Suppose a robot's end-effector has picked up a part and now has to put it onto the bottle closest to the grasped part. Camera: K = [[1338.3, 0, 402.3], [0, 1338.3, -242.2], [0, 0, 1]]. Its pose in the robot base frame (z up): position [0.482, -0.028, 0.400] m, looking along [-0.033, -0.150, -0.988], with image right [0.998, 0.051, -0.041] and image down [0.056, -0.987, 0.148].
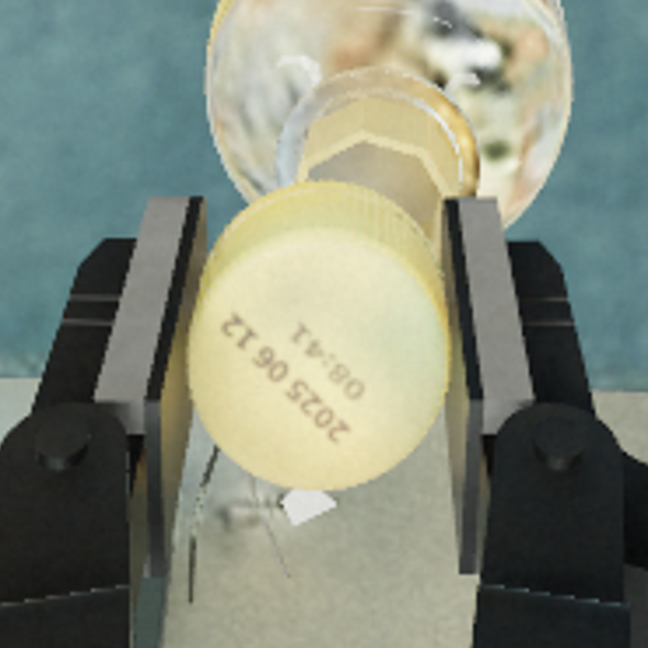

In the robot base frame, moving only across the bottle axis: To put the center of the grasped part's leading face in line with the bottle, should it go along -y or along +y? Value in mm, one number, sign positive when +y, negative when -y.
-2.3
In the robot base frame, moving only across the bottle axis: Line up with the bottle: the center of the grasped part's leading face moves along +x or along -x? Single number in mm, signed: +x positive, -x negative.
+4.4
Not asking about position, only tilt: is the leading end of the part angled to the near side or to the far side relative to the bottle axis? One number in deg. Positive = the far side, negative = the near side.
+8.6
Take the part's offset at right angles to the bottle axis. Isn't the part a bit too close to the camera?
Yes
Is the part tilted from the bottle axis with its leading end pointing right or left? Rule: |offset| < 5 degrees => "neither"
neither
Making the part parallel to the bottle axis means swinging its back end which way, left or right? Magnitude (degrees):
3.1 degrees left
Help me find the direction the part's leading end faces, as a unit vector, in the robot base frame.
[-0.07, -0.14, -0.99]
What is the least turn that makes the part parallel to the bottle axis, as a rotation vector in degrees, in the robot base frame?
[8, -4, 0]
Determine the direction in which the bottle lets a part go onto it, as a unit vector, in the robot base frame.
[0.00, 0.00, -1.00]
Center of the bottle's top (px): (371, 213)
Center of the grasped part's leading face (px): (322, 302)
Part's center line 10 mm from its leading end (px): (320, 338)
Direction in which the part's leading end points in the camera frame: [-0.03, -0.01, 1.00]
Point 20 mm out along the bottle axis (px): (361, 287)
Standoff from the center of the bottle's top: 28.0 mm
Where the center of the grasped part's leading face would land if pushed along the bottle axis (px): (342, 196)
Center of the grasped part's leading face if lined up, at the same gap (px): (357, 322)
